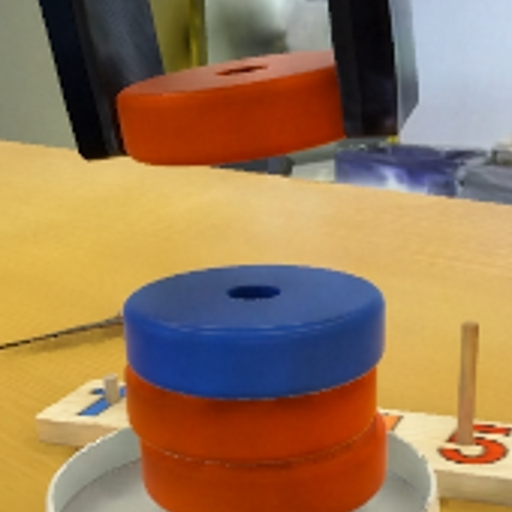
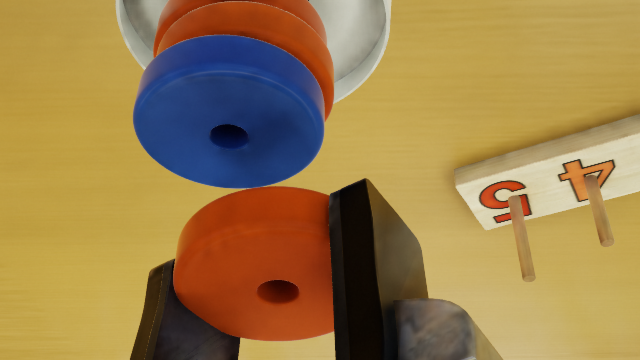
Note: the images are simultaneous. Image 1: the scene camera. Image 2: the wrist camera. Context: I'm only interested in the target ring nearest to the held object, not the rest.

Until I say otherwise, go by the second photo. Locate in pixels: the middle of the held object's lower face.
(278, 248)
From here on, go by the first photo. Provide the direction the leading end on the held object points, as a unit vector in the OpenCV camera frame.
[0.15, 0.91, 0.40]
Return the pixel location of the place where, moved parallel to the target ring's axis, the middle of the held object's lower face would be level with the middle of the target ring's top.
(257, 269)
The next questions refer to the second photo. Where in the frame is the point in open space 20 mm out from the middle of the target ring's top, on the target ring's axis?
(220, 224)
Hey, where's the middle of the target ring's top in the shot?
(229, 137)
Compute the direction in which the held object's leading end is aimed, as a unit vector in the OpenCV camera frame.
[-0.03, -0.73, 0.68]
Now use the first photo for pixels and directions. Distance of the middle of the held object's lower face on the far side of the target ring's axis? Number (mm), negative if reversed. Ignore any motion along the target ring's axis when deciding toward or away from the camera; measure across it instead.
13.4
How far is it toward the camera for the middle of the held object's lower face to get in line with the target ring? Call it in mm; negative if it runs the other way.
13.4
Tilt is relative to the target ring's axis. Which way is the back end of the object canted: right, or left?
It's canted left.
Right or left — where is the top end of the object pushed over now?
It is pushed over to the left.
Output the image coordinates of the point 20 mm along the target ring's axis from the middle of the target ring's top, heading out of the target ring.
(247, 148)
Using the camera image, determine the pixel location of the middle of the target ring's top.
(253, 291)
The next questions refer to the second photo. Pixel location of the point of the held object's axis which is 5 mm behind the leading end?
(278, 270)
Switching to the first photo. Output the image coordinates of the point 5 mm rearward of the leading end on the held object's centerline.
(247, 104)
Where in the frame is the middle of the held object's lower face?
(252, 139)
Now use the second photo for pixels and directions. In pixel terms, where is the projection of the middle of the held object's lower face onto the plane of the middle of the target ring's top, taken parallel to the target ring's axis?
(282, 165)
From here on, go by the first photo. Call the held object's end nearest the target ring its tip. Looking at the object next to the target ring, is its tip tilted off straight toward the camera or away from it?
Its tip is tilted off away from the camera.
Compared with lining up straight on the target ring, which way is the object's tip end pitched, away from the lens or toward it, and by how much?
Away from the lens, 3°
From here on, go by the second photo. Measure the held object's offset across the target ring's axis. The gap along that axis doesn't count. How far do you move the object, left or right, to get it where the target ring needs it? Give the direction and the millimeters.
11.0 mm left
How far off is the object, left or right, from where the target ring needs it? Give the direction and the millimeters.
11.0 mm right
